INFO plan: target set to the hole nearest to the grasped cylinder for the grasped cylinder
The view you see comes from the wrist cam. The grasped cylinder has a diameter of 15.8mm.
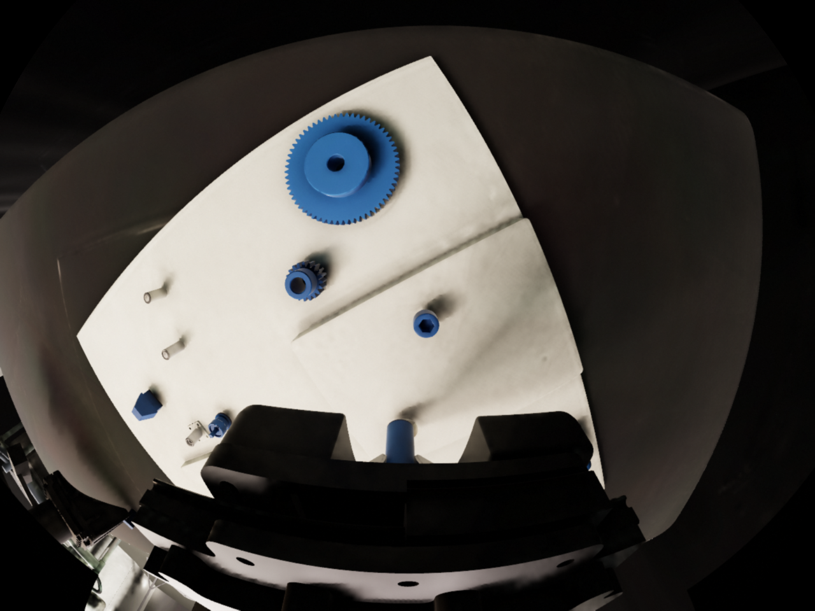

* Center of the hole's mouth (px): (404, 429)
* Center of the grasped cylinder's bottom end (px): (400, 428)
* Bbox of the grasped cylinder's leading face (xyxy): [386, 418, 413, 437]
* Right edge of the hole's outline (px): (418, 429)
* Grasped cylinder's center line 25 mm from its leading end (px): (400, 459)
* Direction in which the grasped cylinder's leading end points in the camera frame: [-0.01, -0.35, 0.94]
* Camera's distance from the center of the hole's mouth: 19.7 cm
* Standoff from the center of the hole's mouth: 0.72 cm
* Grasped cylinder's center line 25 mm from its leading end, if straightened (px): (400, 455)
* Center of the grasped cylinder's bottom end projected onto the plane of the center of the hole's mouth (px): (400, 421)
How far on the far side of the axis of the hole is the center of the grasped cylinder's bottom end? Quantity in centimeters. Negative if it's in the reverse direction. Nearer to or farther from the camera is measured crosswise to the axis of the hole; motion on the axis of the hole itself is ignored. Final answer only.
-0.64
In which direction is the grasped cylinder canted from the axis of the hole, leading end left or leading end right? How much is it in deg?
0 degrees
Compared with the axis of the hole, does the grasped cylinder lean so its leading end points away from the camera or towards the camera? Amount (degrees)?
Towards, 7 degrees
